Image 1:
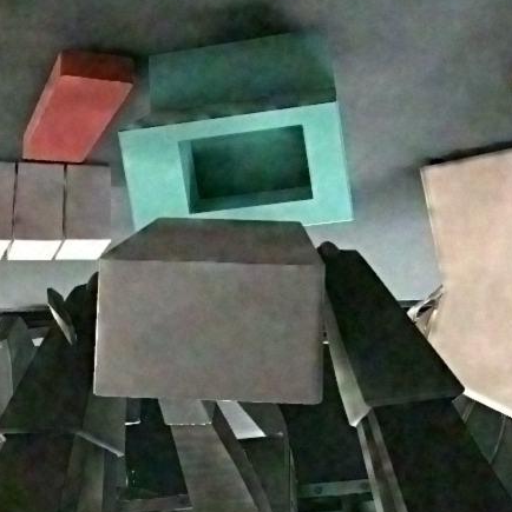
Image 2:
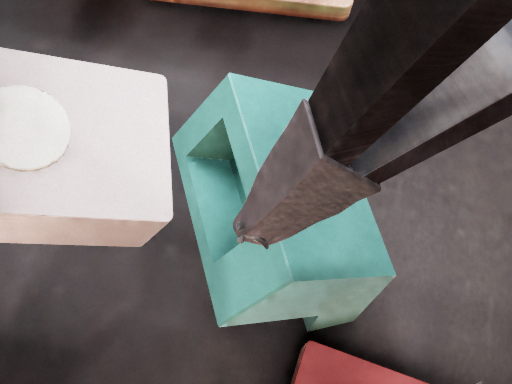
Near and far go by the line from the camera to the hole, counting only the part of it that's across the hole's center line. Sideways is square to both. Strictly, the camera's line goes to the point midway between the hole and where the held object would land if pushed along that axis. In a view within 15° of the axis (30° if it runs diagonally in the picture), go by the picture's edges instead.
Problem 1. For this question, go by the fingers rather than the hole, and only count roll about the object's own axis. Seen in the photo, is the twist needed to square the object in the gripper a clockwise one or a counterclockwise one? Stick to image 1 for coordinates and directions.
It's a counterclockwise twist.
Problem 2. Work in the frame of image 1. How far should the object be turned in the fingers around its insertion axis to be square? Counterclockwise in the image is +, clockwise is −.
9.7°
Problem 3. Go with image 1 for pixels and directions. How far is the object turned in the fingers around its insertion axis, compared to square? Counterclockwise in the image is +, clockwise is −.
-9.7°
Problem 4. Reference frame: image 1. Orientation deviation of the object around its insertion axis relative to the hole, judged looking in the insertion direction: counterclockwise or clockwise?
clockwise
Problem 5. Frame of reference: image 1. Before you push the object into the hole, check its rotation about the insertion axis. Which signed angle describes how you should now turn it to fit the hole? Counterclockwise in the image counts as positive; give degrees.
+9.8°
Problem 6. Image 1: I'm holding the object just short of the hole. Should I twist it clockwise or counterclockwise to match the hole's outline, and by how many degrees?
Counterclockwise, 9.8 degrees.
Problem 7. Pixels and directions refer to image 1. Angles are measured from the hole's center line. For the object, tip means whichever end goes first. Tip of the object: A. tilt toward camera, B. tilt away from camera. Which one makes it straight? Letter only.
A
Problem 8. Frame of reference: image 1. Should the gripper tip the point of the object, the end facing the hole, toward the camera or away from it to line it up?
Toward the camera
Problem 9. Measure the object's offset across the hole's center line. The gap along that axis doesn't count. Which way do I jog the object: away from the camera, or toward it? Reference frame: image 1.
toward
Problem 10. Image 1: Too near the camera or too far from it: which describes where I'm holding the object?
Too far from it.
